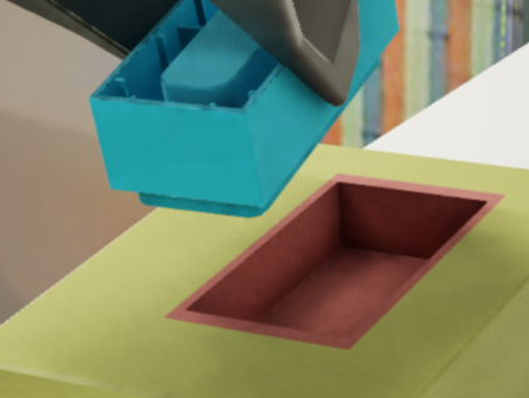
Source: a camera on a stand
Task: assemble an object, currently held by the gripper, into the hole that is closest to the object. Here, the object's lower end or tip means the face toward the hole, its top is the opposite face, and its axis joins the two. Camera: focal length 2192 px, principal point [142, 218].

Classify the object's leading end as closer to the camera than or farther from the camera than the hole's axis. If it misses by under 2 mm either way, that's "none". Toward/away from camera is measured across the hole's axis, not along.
Farther
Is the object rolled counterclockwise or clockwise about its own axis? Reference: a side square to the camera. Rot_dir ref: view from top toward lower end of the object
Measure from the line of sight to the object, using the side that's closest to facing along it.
Clockwise
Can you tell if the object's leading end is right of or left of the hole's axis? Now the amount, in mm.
Left, 13.4 mm
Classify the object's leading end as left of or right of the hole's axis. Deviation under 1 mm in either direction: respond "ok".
Left
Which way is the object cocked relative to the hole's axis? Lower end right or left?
Right
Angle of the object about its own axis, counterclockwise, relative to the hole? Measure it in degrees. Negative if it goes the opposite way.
+1
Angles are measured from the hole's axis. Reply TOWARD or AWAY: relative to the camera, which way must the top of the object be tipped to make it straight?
AWAY
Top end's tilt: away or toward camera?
toward
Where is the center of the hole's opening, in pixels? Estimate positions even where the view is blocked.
[342, 253]
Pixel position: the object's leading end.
[263, 128]
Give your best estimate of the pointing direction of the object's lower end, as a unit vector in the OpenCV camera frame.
[0.19, 0.83, 0.53]
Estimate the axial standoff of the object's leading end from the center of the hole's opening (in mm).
22.6 mm
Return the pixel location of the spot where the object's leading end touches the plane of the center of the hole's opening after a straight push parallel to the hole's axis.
[271, 237]
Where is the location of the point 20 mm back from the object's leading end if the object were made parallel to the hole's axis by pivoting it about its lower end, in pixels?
[257, 28]
